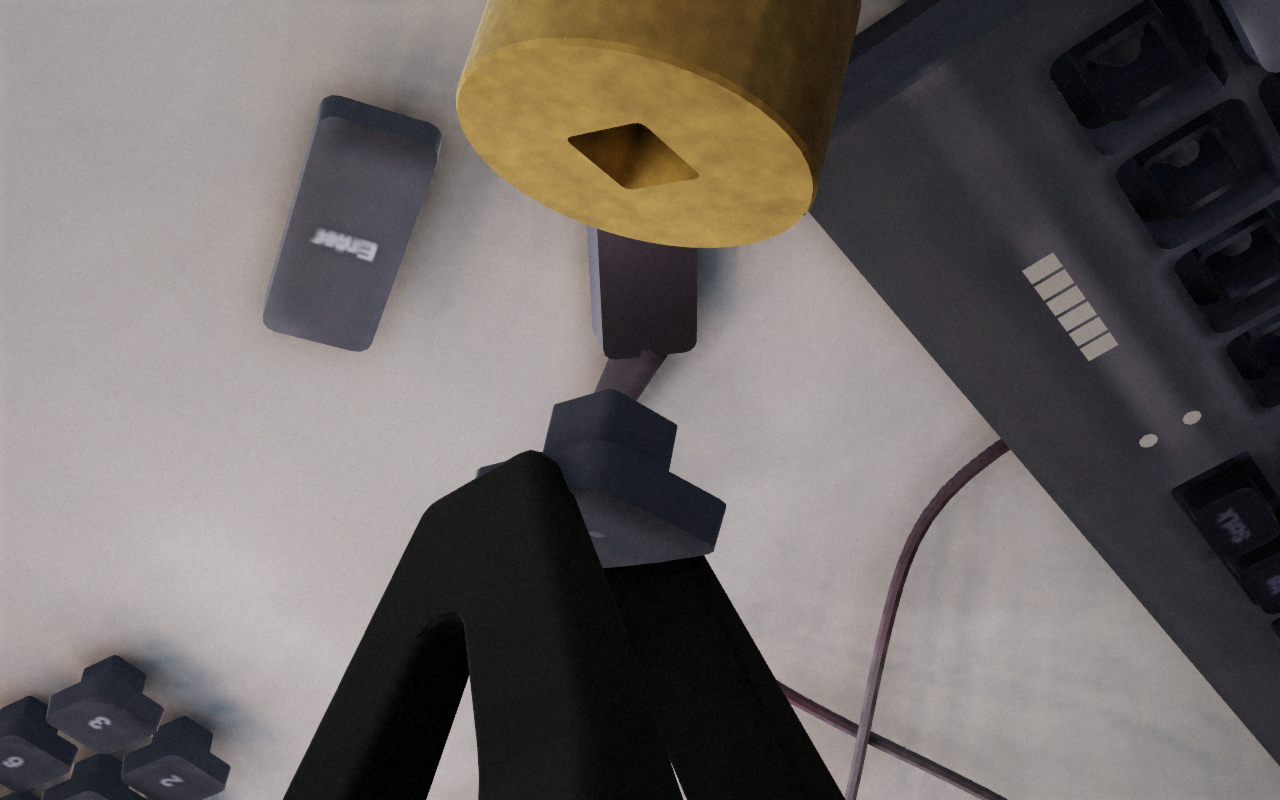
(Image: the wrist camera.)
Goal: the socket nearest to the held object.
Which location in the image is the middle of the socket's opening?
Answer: [633, 157]
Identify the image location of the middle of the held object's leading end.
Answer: [615, 416]
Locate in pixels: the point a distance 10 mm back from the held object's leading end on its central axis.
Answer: [593, 518]
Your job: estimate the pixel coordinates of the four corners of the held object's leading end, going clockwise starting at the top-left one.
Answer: [549, 405], [612, 387], [681, 427], [617, 442]
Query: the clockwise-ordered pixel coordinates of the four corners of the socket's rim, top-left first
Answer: [563, 138], [640, 121], [703, 177], [626, 190]
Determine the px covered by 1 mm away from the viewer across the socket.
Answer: 5.1
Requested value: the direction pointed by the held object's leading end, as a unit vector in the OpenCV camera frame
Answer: [0.18, -0.89, 0.41]
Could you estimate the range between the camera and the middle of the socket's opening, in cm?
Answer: 13.5 cm
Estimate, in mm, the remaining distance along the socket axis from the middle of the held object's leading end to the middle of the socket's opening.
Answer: 24 mm
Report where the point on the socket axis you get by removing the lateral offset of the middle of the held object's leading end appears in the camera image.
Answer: [565, 390]
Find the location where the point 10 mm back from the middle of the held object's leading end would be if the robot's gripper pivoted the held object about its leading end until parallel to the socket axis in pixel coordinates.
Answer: [586, 519]
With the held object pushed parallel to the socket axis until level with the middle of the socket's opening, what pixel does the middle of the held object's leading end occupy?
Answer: [678, 187]
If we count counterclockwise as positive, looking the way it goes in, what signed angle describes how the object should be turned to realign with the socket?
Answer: -8°
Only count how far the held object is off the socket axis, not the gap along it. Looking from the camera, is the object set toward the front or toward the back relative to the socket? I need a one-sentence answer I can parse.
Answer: It is set toward the back.
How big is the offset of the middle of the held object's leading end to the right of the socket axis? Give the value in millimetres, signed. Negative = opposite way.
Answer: +5
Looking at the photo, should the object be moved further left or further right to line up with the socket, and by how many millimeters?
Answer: Further left, 5 mm
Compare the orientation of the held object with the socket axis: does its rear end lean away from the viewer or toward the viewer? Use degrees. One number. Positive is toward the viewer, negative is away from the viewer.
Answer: +5
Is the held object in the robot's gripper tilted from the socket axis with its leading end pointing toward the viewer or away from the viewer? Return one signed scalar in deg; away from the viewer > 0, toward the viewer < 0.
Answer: +5
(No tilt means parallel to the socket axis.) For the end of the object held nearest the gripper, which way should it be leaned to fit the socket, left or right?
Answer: left
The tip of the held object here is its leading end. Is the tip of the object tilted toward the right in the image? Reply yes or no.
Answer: no
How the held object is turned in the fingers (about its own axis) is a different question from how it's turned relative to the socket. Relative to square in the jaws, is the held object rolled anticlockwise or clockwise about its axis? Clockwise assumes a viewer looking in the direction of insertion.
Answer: anticlockwise
